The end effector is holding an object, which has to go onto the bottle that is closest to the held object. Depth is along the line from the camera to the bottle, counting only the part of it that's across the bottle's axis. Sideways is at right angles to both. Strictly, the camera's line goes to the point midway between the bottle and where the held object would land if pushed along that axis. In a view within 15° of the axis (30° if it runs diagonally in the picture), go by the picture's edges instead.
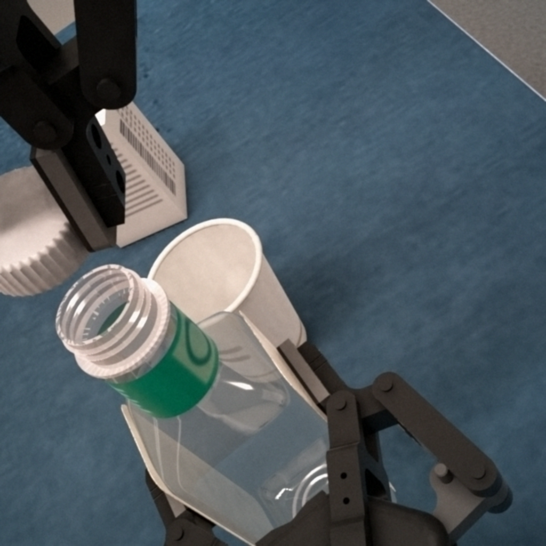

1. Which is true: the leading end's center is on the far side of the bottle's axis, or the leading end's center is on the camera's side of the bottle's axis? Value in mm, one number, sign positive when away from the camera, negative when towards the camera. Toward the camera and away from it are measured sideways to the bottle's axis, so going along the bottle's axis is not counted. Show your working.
Leading end at [39, 242], bottle at [94, 303]
Gap along the axis ≈ 31.6 mm
Pushed straight on, it lands at [104, 298]
Its miss has a component of 4.4 px towards the camera
Scale that way ≈ 1.97 px/mm
Offset = 4.4 / 1.97 = 2.2 mm
Answer: -2.2
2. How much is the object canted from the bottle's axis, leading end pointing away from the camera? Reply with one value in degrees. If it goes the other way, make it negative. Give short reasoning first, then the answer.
Leading end at [39, 242]
10 mm back along its center line: [21, 222]
If it were straight, that would be at [15, 221]
The difference has a component of 4.1 px towards the camera
At about 1.89 px/mm, that's 4.1 / 1.89 = 2.2 mm
Its back end leans asin(2.2 / 10) = 13° that way, so its leading end points away from the camera
Answer: 13
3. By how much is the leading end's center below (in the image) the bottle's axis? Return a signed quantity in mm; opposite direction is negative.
-3.2
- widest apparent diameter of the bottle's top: 96 px
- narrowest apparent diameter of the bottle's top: 59 px
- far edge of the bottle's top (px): [72, 284]
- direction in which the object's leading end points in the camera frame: [0.23, 0.52, 0.83]
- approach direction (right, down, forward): [0.44, 0.54, 0.72]
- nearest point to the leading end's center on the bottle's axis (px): [28, 247]
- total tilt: 14 deg
